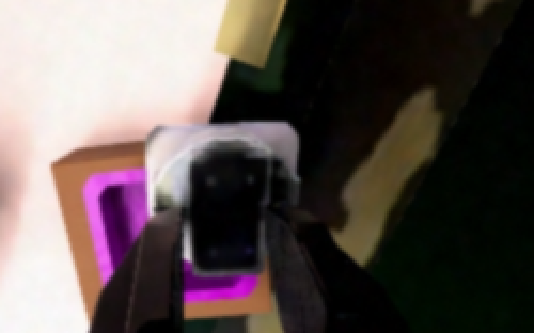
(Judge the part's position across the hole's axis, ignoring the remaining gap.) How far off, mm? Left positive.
-17 mm

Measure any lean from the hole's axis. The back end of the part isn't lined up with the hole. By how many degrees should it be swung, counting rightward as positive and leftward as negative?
-3°

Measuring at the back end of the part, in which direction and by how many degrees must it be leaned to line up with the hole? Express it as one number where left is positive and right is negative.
+3°

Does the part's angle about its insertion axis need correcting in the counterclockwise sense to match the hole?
Yes.

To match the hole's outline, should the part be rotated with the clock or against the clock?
against

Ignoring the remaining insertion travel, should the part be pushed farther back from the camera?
Yes.

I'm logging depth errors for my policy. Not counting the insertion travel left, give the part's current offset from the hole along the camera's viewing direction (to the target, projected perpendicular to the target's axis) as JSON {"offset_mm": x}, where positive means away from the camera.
{"offset_mm": -23}

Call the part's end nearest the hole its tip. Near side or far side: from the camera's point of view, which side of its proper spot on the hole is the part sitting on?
Near side
